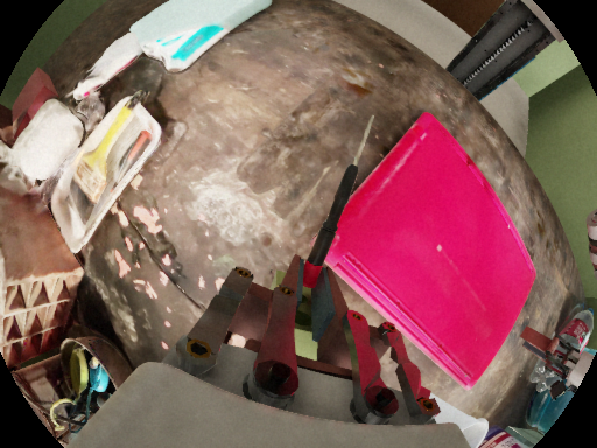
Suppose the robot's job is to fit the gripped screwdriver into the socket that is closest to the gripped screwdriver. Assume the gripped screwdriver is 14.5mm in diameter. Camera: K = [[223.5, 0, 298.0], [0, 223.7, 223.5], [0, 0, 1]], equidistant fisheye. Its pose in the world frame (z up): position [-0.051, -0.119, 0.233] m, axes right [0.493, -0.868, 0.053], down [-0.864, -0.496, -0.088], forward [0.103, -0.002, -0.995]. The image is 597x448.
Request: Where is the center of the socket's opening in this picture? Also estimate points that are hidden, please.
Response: (297,297)

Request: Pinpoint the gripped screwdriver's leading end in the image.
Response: (305,283)

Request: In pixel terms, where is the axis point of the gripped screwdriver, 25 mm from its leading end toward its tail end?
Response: (320,250)

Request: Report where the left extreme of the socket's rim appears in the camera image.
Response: (286,292)

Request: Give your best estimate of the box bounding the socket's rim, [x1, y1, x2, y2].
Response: [286, 291, 308, 303]

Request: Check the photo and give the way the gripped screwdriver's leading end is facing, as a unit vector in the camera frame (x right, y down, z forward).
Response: [-0.37, 0.92, 0.12]

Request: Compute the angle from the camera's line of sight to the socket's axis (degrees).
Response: 65°

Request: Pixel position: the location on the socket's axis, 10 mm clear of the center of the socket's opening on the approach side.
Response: (302,284)

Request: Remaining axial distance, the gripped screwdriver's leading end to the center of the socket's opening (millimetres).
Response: 10.8 mm

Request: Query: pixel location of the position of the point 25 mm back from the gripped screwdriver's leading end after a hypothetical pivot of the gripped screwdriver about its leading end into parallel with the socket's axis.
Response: (319,250)

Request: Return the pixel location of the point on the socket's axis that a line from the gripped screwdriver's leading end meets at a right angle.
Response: (302,283)

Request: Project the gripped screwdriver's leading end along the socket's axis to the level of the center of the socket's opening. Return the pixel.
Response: (300,296)

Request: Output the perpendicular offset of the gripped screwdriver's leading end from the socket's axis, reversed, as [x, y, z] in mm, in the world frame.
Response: [-1.0, 1.9, 2.7]

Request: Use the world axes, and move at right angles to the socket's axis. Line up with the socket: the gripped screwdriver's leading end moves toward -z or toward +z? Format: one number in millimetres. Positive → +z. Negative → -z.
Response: +2.7

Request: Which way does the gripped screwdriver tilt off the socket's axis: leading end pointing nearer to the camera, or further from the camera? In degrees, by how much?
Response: nearer, 1°

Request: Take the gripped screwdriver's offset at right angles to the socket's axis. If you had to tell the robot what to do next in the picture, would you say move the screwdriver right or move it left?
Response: I'd say move it left.

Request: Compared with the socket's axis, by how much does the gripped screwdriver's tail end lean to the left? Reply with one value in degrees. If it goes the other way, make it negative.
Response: -1

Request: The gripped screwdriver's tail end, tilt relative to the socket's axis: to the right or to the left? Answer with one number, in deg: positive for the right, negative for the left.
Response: +1

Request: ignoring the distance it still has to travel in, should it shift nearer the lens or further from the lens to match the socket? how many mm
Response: nearer the lens, 3.0 mm
